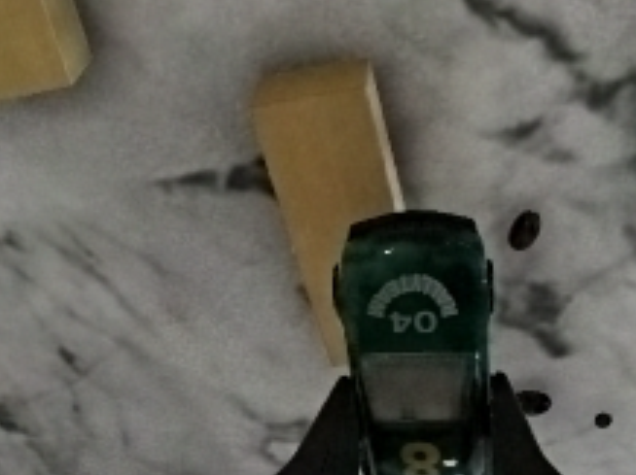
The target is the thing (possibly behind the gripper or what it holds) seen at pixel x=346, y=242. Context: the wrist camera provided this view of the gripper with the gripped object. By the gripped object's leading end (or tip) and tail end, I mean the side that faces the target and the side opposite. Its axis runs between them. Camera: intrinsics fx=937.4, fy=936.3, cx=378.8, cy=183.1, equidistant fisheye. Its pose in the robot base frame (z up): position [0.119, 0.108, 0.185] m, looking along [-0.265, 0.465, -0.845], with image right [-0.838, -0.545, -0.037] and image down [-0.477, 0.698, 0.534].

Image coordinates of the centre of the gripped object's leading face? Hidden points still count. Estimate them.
(421, 346)
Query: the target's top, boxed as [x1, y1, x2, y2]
[245, 84, 432, 369]
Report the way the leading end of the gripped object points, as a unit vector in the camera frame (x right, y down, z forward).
[0.05, -0.53, 0.85]
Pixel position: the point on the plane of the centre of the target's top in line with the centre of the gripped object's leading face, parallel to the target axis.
(421, 236)
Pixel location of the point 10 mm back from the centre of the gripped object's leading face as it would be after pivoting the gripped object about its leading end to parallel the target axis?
(421, 383)
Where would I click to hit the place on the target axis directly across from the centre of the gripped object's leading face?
(334, 352)
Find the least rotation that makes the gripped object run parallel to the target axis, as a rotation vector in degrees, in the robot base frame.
[0, -1, 0]
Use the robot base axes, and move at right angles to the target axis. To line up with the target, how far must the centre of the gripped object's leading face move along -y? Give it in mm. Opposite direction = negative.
-10.8
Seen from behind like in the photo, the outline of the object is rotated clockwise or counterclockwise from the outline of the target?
clockwise
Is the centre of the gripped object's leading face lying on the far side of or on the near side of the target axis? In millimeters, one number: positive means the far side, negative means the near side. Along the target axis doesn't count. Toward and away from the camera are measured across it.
-2.8
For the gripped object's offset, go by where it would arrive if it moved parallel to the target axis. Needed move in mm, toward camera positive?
-2.8 mm
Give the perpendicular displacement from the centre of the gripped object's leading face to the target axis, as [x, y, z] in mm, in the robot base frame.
[12.9, 10.8, 0.0]
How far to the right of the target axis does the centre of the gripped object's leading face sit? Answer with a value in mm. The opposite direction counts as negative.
16.6
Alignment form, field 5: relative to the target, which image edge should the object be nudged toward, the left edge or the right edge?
Left edge
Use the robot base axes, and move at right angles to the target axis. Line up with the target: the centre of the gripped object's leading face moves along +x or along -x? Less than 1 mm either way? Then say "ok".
+x
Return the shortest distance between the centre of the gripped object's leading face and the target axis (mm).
16.8
